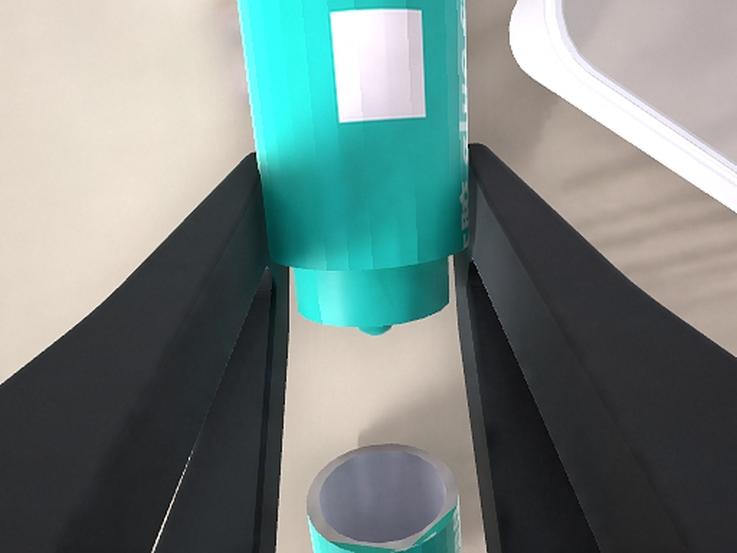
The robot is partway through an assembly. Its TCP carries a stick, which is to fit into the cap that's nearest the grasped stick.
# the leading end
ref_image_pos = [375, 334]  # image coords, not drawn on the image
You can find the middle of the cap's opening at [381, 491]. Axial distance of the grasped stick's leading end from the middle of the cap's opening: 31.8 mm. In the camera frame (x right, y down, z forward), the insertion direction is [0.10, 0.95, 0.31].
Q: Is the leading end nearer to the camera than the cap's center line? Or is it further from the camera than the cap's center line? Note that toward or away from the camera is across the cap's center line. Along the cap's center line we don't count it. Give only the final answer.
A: Nearer
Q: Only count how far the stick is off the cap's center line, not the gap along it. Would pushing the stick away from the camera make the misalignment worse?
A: No
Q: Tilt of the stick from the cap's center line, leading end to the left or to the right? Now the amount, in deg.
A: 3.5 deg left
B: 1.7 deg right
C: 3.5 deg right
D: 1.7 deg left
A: D
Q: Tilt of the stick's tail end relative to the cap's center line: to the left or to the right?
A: Right
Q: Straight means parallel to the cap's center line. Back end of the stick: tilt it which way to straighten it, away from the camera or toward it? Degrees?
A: Toward the camera, 2.6°
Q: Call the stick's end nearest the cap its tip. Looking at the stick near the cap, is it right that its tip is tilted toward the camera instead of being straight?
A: Yes
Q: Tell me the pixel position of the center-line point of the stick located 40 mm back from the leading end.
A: [352, 1]
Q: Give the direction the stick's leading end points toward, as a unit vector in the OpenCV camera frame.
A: [0.07, 0.96, 0.27]
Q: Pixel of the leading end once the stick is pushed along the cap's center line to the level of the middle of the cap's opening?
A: [395, 524]
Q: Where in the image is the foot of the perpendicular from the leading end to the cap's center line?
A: [362, 314]
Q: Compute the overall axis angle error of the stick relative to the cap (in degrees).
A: 3.1 deg
